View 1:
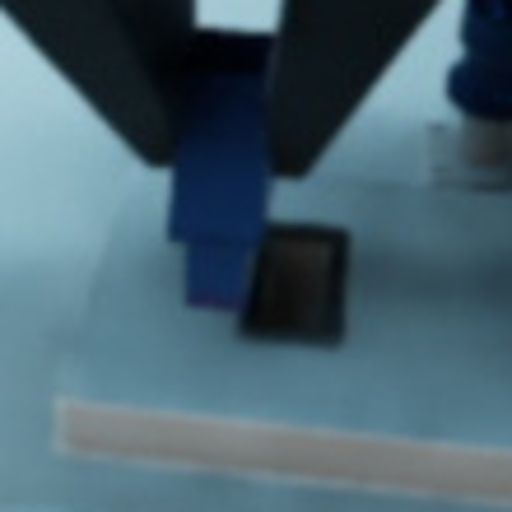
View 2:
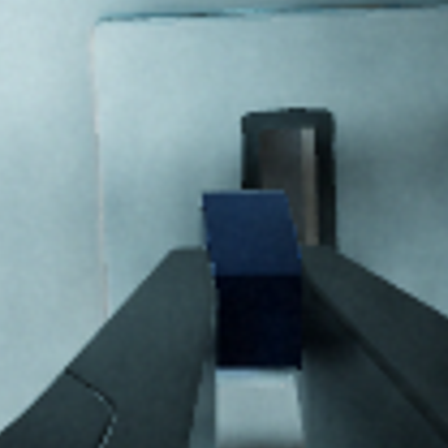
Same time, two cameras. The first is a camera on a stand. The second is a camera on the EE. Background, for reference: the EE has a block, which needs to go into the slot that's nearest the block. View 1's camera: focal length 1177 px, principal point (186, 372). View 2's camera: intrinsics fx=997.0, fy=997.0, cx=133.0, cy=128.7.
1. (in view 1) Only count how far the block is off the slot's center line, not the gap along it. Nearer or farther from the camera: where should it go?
farther
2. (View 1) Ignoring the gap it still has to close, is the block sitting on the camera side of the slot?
Yes
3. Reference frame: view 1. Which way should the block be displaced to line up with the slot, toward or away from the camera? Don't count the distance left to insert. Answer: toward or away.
away
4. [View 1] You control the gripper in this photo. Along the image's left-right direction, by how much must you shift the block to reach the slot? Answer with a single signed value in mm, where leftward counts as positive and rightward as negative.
-8 mm
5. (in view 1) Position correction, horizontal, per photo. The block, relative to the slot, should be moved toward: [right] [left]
Right
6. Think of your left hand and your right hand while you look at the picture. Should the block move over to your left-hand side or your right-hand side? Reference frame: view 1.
It should move over to the right-hand side.
